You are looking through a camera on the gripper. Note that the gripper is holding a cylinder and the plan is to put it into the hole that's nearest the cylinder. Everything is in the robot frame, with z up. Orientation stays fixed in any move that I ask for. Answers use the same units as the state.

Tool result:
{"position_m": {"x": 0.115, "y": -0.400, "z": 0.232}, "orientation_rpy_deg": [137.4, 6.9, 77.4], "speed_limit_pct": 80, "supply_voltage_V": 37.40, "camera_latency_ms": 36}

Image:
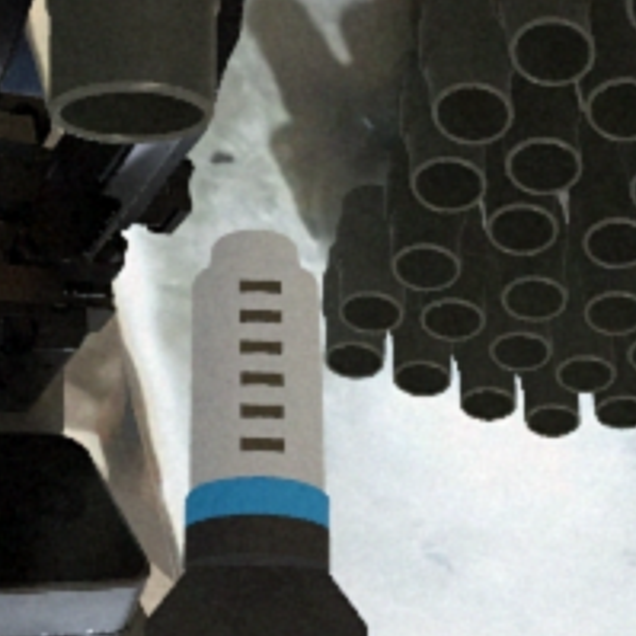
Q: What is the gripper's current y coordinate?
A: -0.400 m
